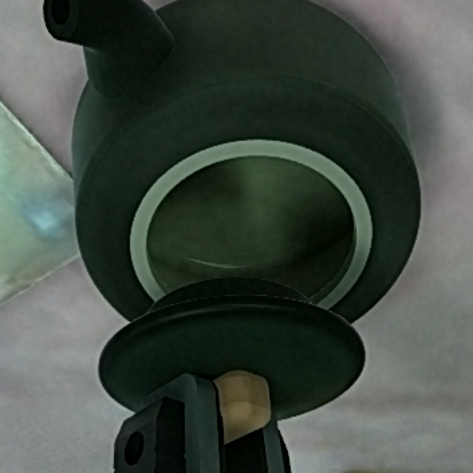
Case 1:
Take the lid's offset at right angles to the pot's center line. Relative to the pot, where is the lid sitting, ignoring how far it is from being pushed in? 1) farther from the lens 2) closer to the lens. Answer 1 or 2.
1
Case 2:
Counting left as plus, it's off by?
7 mm
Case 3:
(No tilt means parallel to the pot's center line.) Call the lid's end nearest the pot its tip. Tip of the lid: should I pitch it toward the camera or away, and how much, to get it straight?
Away, 15°
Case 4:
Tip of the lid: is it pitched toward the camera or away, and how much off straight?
Toward, 15°
